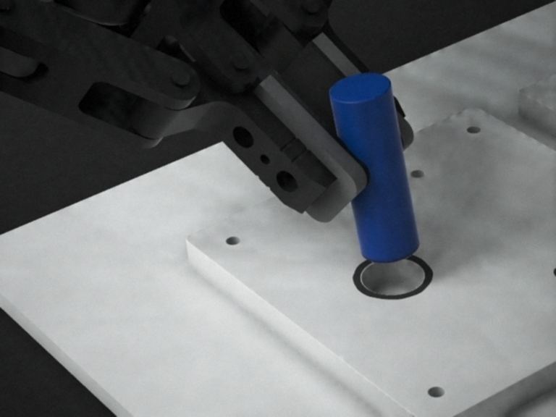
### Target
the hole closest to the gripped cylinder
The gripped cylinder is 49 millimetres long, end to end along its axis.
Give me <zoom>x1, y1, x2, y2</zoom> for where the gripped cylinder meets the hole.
<zoom>246, 50, 556, 360</zoom>
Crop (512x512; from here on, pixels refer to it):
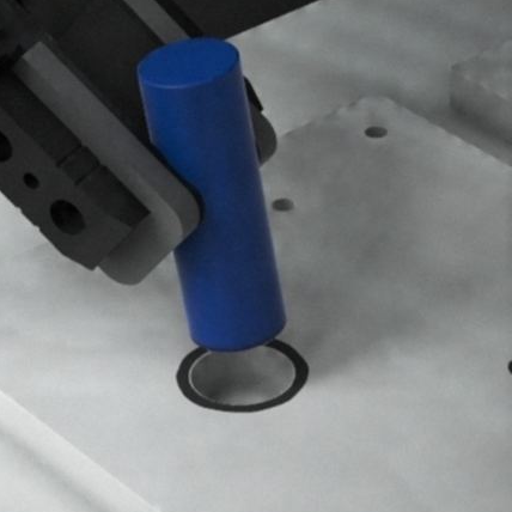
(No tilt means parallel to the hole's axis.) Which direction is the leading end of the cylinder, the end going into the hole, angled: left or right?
right
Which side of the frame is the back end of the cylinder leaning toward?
Left
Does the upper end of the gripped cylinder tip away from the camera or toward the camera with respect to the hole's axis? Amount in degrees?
Away, 2°
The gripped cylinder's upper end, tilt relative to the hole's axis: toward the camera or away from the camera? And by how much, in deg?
Away, 2°
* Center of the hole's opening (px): [242, 373]
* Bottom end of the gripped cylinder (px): [238, 327]
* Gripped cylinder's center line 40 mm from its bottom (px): [197, 112]
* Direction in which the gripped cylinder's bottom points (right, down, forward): [0.19, 0.85, 0.50]
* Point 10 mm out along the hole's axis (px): [240, 323]
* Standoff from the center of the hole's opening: 9.3 mm
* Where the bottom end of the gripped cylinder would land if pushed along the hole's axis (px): [240, 374]
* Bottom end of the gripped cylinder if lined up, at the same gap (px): [240, 327]
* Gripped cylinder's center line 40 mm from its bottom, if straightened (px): [229, 114]
